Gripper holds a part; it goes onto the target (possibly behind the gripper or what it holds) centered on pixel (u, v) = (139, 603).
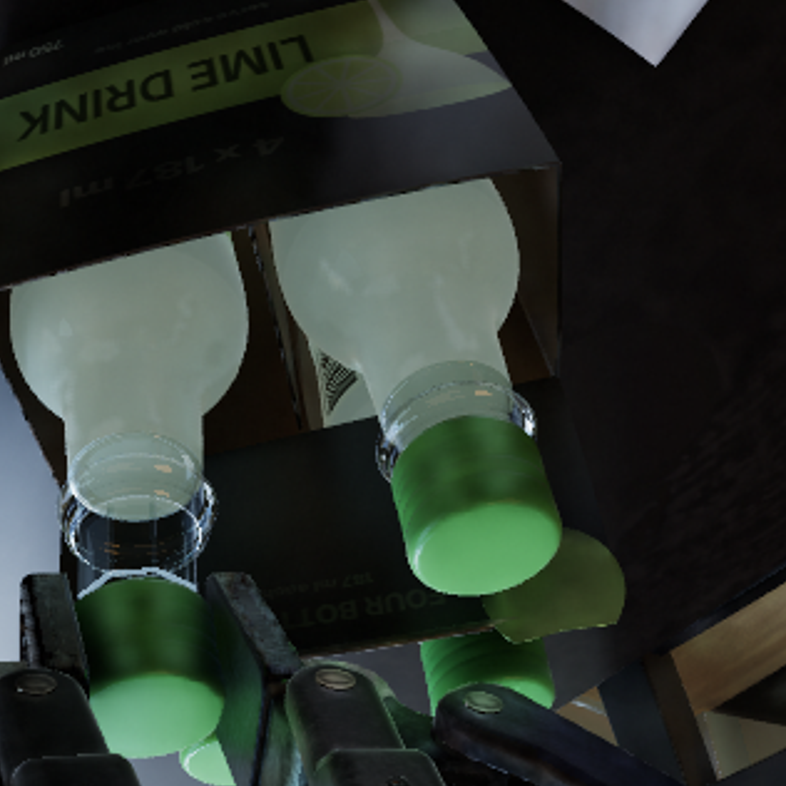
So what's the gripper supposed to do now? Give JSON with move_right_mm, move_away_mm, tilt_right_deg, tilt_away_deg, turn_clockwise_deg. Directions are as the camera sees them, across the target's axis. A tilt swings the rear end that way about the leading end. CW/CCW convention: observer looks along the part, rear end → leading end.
{"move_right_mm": 0.6, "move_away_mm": 0.0, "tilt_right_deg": -5, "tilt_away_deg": 4, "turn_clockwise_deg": 0}

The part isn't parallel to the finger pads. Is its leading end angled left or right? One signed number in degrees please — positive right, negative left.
0

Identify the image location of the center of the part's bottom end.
[136, 626]

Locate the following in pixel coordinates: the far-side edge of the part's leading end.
[138, 672]

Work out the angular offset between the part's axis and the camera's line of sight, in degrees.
52°

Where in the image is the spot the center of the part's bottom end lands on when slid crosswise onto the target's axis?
[140, 626]

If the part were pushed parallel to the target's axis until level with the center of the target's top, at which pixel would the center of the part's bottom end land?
[135, 604]
